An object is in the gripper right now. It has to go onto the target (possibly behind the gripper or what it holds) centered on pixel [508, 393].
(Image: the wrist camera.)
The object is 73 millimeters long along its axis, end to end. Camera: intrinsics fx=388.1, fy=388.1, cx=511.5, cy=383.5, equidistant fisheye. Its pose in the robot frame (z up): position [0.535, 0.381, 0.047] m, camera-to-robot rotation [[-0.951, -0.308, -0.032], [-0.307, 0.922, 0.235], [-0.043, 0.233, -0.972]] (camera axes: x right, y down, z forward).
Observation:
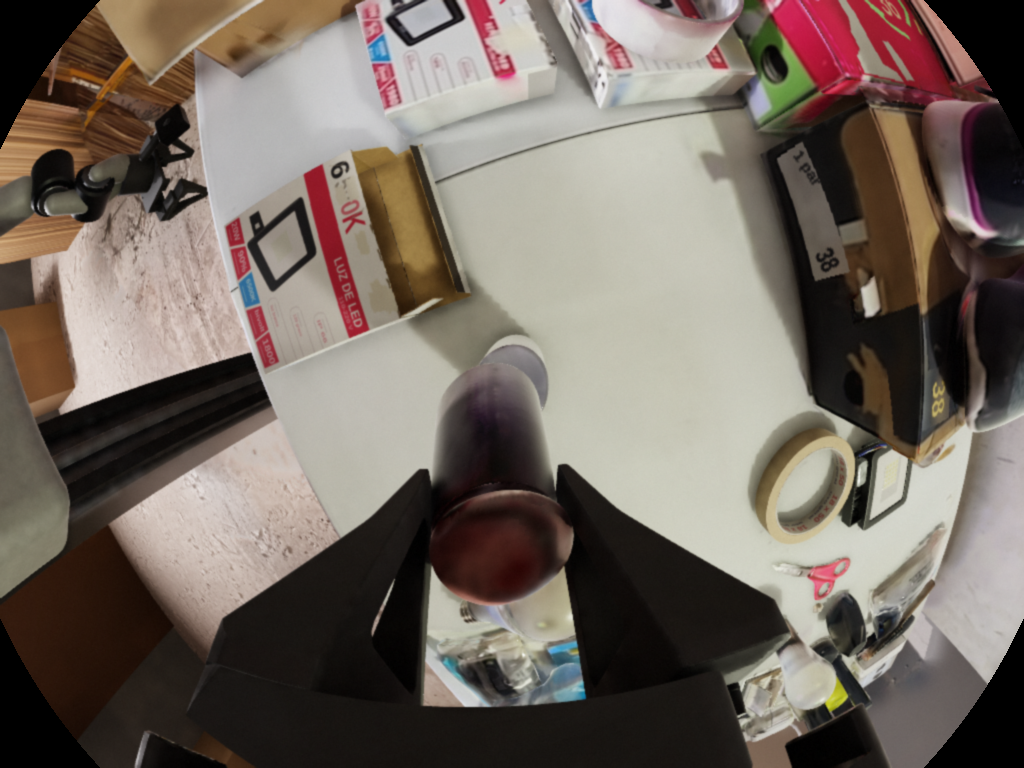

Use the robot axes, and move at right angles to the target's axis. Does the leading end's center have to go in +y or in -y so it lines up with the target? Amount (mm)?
1 mm -y
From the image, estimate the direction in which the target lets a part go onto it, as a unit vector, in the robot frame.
[0.00, 0.00, -1.00]
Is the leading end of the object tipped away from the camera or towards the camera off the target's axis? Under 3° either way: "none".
Towards
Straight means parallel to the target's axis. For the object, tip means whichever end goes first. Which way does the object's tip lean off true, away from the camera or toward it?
Toward
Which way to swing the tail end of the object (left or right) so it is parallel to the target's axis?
Left
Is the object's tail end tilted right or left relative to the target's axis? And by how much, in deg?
11° right
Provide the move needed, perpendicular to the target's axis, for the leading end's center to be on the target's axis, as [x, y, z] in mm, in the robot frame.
[-5.8, -1.3, 0.0]
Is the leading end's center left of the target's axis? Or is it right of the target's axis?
Left
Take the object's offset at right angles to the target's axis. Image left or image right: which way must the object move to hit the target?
Image right
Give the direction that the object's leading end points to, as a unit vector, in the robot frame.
[0.20, -0.20, -0.96]
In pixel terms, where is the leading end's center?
(487, 419)
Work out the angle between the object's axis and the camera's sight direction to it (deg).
33
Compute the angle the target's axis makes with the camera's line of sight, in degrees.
15
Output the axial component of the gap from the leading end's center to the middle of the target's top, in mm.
43
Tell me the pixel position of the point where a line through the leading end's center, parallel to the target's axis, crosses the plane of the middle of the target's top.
(496, 391)
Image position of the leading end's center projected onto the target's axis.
(502, 421)
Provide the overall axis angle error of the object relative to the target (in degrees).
16
